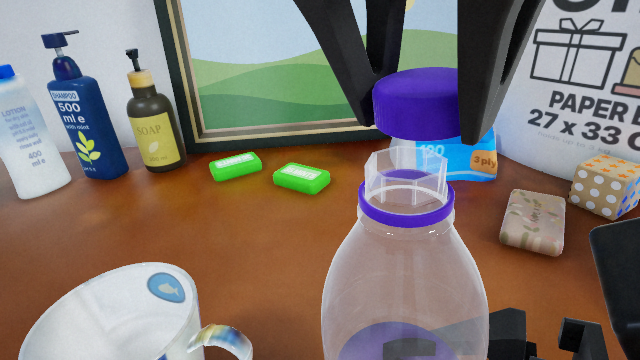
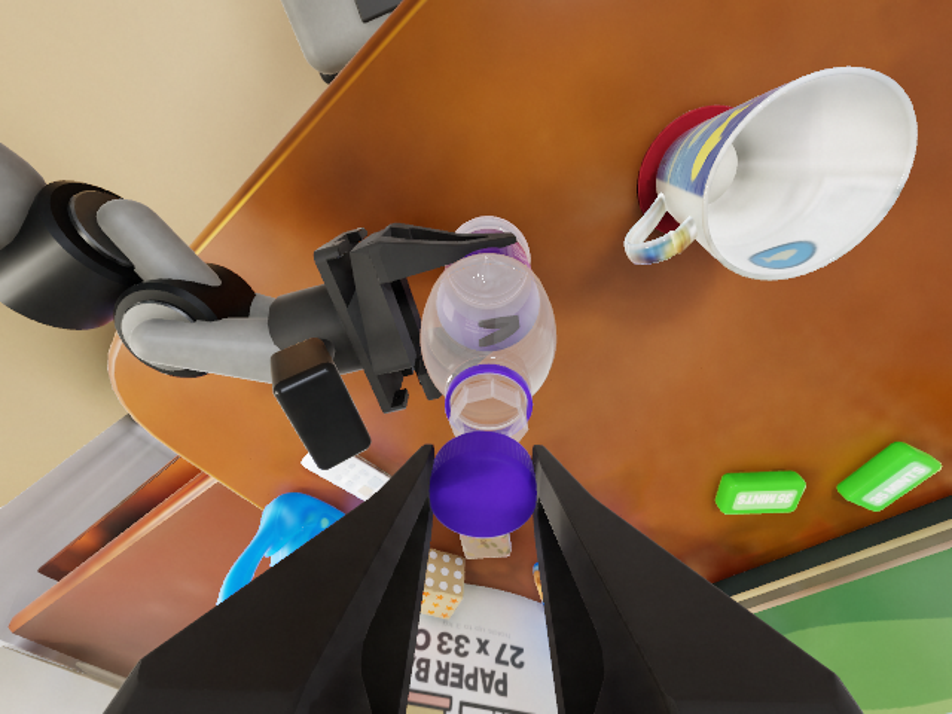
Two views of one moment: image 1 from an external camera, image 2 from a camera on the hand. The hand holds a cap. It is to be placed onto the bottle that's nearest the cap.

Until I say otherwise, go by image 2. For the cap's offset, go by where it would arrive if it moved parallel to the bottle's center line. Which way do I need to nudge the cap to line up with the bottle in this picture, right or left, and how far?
Right, 1.7 mm
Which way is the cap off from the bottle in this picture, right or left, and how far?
Left, 1.7 mm
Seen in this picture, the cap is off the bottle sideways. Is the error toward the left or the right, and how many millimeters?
Toward the left, 1.7 mm
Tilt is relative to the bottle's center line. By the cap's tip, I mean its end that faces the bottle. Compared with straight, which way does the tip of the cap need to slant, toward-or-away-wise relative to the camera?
Toward the camera
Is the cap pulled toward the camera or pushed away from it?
pushed
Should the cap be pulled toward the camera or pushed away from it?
pulled
